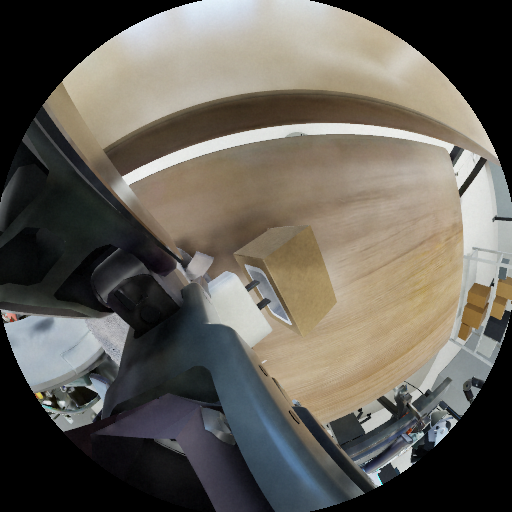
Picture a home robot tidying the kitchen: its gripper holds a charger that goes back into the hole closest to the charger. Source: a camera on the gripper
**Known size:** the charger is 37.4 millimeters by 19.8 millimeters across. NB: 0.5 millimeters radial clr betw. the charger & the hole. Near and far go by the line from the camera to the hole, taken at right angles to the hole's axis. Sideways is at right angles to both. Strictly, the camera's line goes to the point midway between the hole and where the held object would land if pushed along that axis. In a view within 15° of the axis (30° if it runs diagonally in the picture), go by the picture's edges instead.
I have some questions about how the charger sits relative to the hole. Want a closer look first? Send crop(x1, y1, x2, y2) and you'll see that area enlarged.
crop(170, 180, 330, 340)
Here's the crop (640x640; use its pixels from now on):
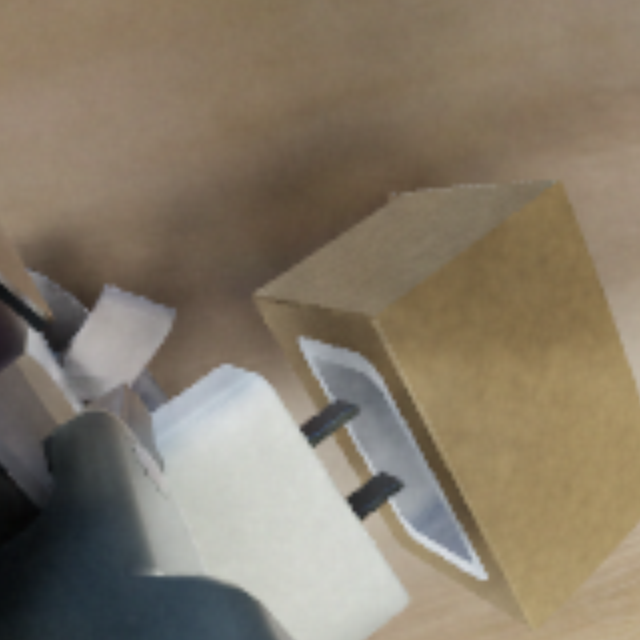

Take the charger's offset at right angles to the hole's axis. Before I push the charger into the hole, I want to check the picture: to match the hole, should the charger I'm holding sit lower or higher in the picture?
lower

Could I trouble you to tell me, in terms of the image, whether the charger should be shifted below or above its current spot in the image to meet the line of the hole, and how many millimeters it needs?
Below, 4 mm

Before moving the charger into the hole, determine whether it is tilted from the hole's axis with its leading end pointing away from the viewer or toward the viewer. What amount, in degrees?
1° toward

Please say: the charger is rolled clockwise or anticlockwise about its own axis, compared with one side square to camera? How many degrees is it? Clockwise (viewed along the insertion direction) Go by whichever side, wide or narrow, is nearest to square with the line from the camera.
25° clockwise

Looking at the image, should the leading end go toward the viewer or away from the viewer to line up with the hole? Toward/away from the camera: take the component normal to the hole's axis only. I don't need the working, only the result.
away

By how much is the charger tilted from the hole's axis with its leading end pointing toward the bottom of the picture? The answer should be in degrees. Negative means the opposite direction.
0

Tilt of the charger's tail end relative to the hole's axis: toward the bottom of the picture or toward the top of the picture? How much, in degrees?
0°

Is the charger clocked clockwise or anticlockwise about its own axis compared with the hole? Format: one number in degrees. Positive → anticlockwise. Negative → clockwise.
+5

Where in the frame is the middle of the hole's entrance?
(393, 463)

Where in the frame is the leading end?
(371, 442)

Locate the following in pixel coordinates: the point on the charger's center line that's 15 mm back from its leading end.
(283, 510)

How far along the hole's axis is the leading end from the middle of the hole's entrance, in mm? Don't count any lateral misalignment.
5 mm

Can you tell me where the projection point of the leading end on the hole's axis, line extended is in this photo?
(369, 483)

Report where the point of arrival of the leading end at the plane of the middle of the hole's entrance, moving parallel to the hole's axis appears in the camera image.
(399, 420)

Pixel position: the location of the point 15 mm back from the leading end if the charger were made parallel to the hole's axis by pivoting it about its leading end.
(284, 510)
